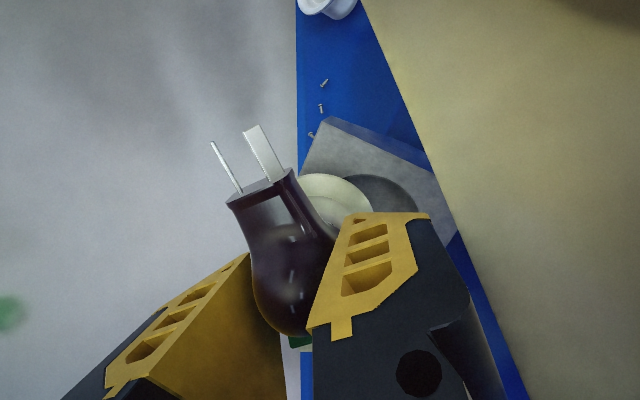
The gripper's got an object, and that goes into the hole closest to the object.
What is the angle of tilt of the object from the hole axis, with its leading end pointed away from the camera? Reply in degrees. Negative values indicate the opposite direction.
-1

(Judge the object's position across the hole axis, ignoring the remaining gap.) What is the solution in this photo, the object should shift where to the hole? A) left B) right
B

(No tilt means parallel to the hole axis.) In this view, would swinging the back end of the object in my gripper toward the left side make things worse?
No

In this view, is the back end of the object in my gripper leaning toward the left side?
No
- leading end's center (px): (320, 225)
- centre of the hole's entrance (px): (364, 227)
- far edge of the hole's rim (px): (347, 272)
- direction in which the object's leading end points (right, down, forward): [0.12, -0.38, 0.92]
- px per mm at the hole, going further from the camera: 2.0
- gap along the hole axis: 4.4 mm
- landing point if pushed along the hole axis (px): (322, 221)
